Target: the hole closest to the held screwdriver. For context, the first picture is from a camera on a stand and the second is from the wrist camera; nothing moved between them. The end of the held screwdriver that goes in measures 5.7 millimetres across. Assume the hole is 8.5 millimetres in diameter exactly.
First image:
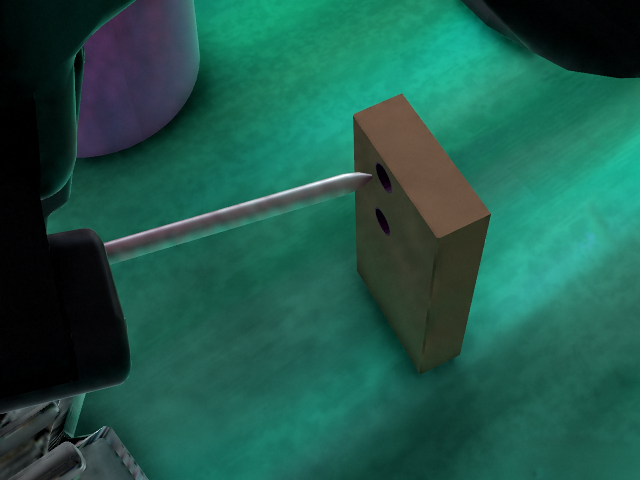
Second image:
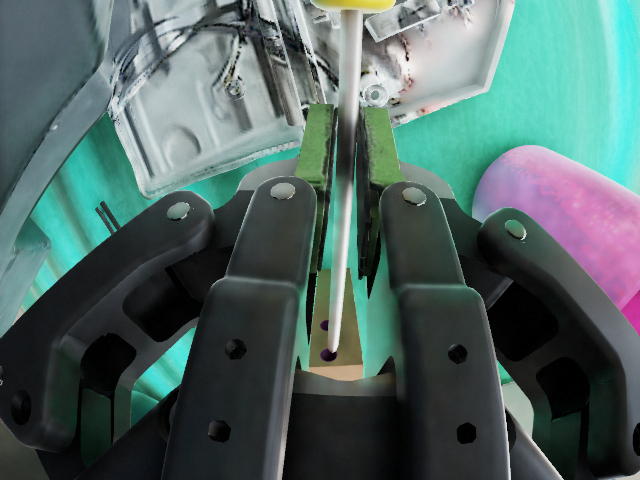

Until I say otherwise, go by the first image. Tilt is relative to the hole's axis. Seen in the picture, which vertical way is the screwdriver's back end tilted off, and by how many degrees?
Up, 7.5°
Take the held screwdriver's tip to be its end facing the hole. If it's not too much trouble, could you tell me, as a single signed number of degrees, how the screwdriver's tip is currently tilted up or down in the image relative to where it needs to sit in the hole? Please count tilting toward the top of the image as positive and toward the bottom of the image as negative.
-7.5°
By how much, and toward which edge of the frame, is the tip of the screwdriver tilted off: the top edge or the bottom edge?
7.5° toward the bottom edge
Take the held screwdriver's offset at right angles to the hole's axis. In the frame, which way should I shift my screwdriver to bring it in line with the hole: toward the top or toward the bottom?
bottom
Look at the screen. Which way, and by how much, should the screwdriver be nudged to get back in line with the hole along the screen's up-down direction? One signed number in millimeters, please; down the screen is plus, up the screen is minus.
+1.7 mm
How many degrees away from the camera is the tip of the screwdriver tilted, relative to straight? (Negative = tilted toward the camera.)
4.0°
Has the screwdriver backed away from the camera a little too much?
Yes
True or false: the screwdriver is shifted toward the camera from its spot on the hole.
False
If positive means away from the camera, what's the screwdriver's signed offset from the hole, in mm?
+1.0 mm
